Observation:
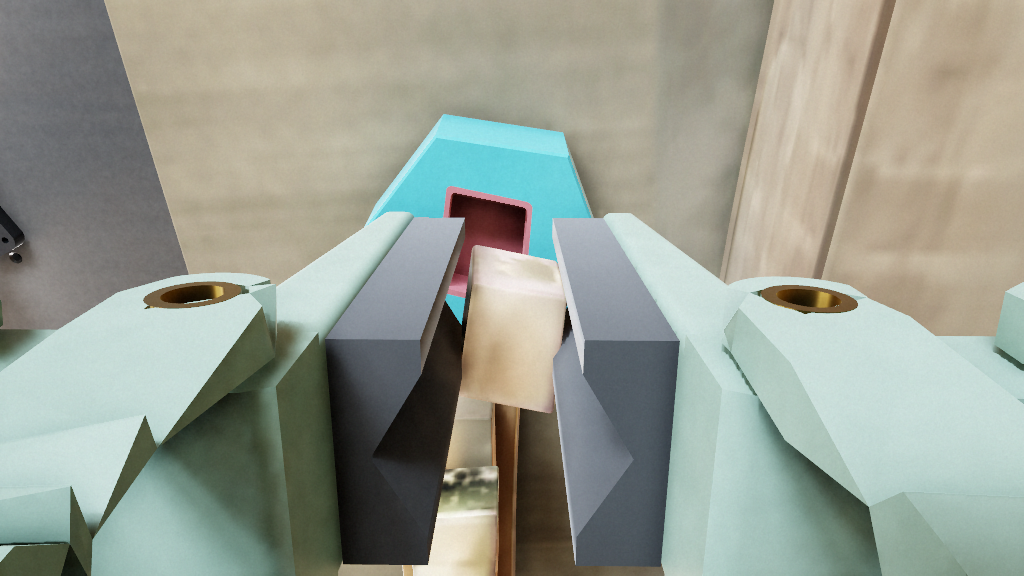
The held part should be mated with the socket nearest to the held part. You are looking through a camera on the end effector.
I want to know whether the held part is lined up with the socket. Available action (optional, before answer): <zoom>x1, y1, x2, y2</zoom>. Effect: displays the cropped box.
<zoom>420, 140, 730, 450</zoom>
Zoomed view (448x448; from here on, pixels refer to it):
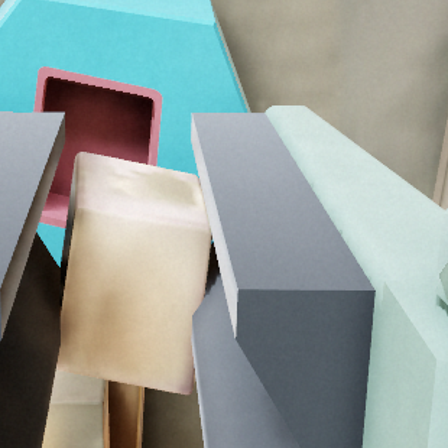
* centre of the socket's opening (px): (96, 160)
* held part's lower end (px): (132, 245)
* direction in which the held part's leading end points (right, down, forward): [0.01, -0.45, 0.89]
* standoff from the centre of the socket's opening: 29.3 mm
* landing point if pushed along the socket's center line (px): (133, 139)
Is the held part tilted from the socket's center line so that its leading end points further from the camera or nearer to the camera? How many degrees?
1° further
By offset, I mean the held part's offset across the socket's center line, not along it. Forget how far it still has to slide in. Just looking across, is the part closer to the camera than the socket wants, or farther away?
closer
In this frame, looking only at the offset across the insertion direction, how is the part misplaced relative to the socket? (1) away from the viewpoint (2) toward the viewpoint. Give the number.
2
